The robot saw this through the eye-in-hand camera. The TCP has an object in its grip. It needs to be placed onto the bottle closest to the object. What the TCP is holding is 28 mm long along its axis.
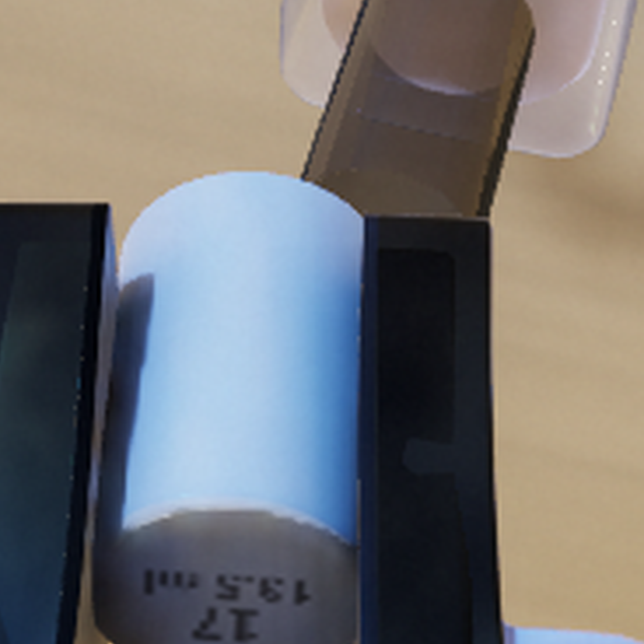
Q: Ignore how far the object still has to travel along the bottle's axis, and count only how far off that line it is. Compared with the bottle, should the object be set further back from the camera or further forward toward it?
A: Further back
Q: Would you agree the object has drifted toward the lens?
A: Yes
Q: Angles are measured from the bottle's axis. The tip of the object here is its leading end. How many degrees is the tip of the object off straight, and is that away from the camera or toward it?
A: 3°, away from the camera
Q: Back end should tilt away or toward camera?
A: away
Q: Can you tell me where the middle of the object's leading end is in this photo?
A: [253, 272]
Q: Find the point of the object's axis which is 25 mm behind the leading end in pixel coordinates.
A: [230, 567]
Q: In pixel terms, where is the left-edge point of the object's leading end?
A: [122, 245]
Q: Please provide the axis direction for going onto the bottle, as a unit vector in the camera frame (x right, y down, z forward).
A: [0.21, -0.63, 0.74]
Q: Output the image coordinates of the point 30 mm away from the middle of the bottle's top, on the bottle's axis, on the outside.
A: [278, 578]
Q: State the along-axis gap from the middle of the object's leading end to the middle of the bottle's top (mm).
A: 8.1 mm
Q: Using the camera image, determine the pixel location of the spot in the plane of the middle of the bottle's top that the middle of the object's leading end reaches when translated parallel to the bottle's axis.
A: [282, 192]
